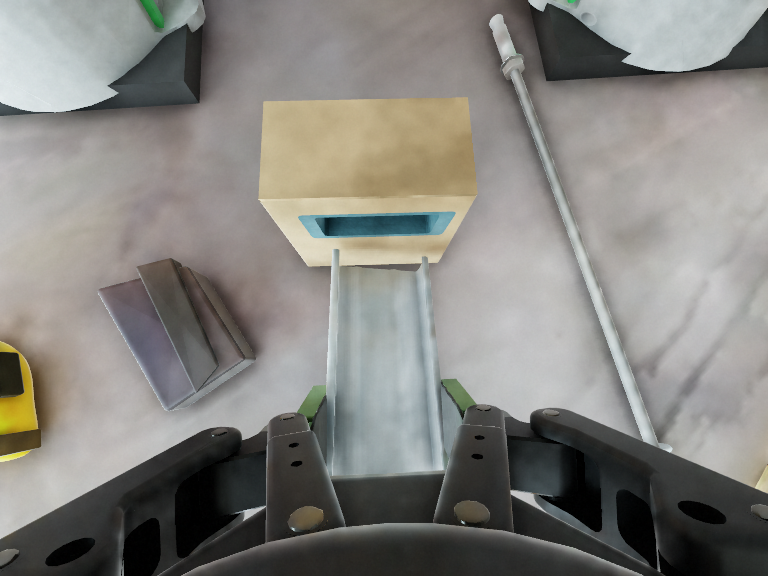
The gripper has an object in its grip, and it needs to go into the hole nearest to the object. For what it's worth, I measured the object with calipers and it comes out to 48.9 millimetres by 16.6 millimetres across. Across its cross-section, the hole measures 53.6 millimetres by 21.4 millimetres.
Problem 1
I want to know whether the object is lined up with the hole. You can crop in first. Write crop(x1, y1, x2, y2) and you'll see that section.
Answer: crop(150, 166, 560, 576)
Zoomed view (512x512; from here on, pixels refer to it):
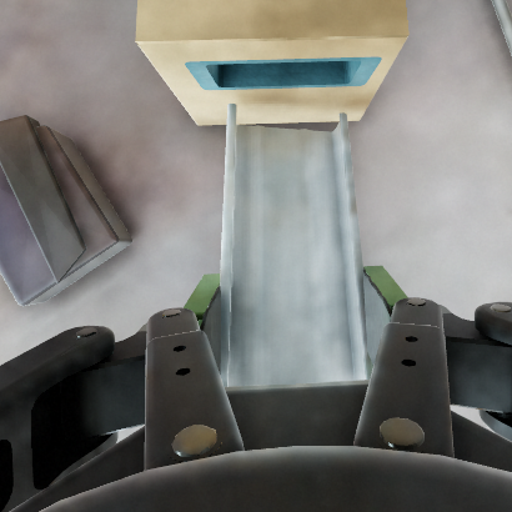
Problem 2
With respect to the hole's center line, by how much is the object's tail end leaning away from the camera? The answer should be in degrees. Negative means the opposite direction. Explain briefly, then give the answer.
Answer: If it were straight, the object would be seen about 73° from end-on
It's seen about 59° from end-on
Its tail end leans 73 - 59 = 14° toward the camera, so its leading end points away from the camera
Final answer: -14
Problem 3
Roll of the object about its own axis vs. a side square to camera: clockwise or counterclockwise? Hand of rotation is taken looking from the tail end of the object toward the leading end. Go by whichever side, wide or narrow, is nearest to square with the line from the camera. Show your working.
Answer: Across its leading end, its midline runs from (226, 114) to (341, 123)
Square to the camera, that would run from (227, 120) to (344, 117)
So it's rolled about 12° clockwise
Final answer: Clockwise
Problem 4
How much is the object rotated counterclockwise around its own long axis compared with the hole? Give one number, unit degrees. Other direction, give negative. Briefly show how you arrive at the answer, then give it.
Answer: Across its leading end, its midline runs from (226, 114) to (341, 123)
Matched to the hole, that would run from (227, 120) to (344, 117)
So it's rolled about 11° clockwise
Final answer: -11
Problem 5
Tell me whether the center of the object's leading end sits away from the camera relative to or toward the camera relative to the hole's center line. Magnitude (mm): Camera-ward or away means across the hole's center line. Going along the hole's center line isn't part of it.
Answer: Away, 24.1 mm
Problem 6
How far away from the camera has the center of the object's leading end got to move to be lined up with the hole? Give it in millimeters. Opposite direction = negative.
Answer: -24.1
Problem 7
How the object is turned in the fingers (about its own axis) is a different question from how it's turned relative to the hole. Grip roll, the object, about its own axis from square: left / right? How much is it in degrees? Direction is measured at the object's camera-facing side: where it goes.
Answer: Right, 12°
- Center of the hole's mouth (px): (284, 75)
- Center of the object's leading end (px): (285, 119)
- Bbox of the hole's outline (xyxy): [205, 60, 361, 87]
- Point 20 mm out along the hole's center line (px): (285, 127)
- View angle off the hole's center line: 67°
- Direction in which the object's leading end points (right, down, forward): [-0.03, -0.89, 0.45]
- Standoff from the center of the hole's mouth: 9.3 mm
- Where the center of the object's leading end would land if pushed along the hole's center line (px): (285, 97)
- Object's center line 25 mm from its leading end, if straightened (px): (287, 178)
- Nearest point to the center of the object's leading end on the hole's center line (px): (284, 99)
